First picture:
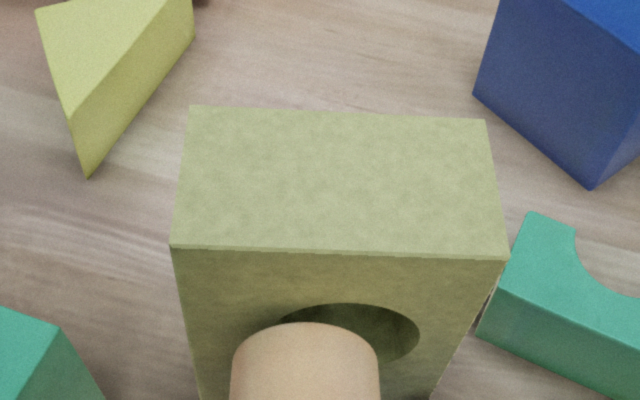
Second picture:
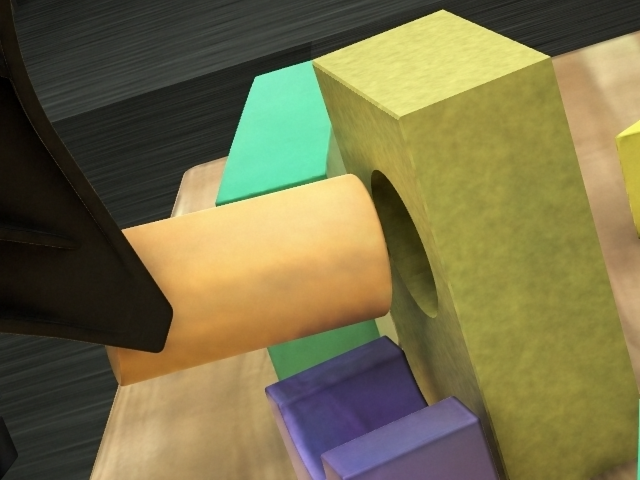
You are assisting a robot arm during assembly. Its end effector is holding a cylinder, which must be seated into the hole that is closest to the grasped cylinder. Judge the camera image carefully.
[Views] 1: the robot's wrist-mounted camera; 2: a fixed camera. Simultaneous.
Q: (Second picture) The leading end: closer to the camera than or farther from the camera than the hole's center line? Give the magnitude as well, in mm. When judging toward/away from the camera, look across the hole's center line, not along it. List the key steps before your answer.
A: The second picture: leading end at [368, 244], hole at [403, 244]
The first picture: leading end at [304, 363], hole at [342, 339]
Let g be the gap along the axis, d the offset away from the second picture's camera, and s the offset downward in the second picture
s ≈ -3.5 mm
In the second picture it looks 8.9 mm out along the axis: 0.98 g + 0.22 d = 8.9
In the first picture it looks -10.3 mm across the axis (right is positive): -0.96 d + 0.28 s = -10.3
Solving: g = 6.9 mm, d = 9.7 mm
Answer: Farther, 9.7 mm

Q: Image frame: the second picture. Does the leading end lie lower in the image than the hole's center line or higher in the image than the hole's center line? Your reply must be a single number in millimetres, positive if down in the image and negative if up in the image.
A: -3.5

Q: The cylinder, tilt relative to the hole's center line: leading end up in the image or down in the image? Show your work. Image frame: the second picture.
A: Leading end at [368, 244]
50 mm back along its center line: [192, 287]
If it were straight, that would be at [200, 313]
The difference has a component of 27.0 px up in the image
At about 3.73 px/mm, that's 27.0 / 3.73 = 7.2 mm
Its tail end leans asin(7.2 / 50) = 8° that way, so its leading end points down in the image
Answer: Down

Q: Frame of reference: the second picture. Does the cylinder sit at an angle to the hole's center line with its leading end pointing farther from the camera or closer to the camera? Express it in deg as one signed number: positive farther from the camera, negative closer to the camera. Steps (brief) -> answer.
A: If it were straight, the cylinder would be seen about 79° from end-on
It's seen about 76° from end-on
Its tail end leans 79 - 76 = 3° closer to the camera, so its leading end points farther from the camera
Answer: 3
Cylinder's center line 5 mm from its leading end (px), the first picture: [304, 380]
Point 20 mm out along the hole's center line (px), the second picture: [336, 271]
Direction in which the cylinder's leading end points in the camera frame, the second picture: [0.95, -0.23, 0.22]
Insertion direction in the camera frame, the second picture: [0.91, -0.37, 0.17]
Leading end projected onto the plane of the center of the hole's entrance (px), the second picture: [391, 235]
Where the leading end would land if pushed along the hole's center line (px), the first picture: [304, 339]
